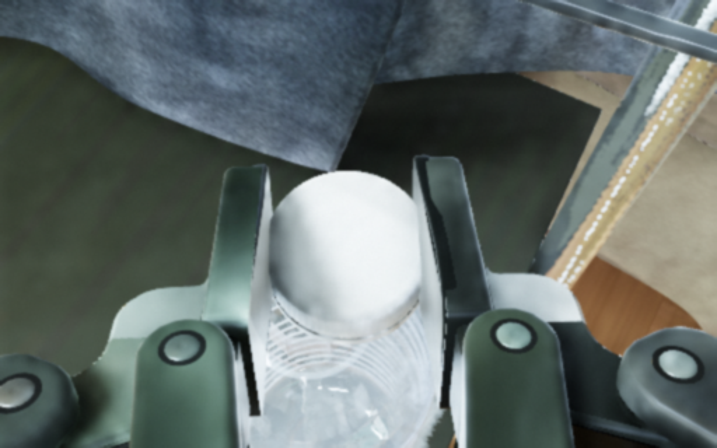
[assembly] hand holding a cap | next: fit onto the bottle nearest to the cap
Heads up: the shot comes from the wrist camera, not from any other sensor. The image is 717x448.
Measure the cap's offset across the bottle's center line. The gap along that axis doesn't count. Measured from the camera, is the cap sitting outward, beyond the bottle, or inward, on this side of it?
Inward
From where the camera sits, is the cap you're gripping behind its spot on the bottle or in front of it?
In front
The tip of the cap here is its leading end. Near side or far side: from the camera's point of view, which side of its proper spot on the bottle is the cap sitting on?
Near side
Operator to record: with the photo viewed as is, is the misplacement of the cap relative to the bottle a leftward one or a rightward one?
Rightward
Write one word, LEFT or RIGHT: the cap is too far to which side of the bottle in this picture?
RIGHT
